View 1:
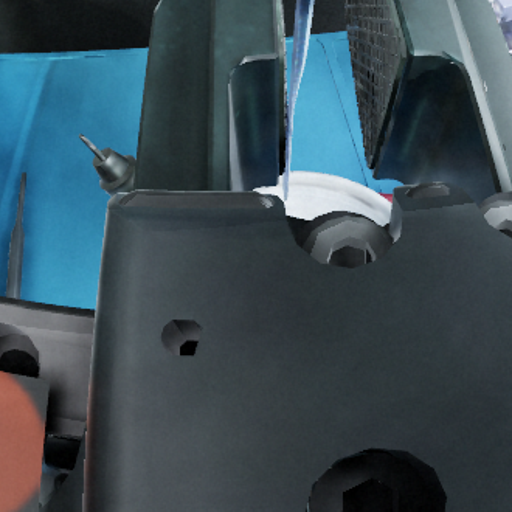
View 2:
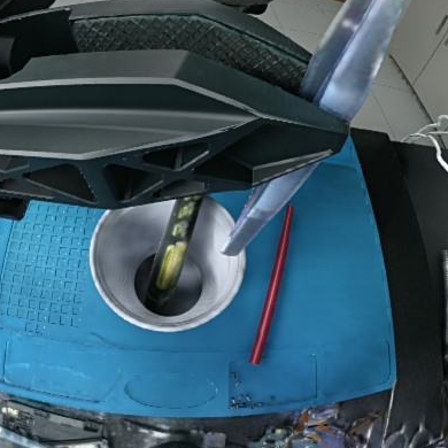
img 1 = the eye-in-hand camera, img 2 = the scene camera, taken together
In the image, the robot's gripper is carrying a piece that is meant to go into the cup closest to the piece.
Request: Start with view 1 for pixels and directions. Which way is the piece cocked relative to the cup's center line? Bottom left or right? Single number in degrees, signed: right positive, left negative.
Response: 0
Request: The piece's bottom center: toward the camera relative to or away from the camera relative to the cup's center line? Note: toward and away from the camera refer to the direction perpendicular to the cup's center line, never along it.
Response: Away
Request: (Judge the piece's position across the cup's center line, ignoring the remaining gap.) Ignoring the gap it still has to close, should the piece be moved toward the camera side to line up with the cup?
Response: Yes
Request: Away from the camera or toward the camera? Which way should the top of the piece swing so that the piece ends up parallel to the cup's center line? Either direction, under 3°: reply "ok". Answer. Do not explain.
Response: ok
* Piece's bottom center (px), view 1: [285, 190]
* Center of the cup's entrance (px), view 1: [298, 277]
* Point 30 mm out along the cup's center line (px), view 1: [302, 221]
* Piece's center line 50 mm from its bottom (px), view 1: [290, 64]
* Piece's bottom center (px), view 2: [229, 254]
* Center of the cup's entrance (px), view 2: [167, 251]
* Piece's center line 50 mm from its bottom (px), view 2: [263, 203]
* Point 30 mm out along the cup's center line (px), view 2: [168, 224]
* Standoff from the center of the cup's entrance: 1.6 mm
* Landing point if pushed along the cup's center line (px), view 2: [228, 255]
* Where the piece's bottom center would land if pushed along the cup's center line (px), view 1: [285, 193]
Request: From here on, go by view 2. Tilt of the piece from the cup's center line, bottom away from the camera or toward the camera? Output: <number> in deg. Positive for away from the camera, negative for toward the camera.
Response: 0
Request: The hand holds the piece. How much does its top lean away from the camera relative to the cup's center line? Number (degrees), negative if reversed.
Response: 0
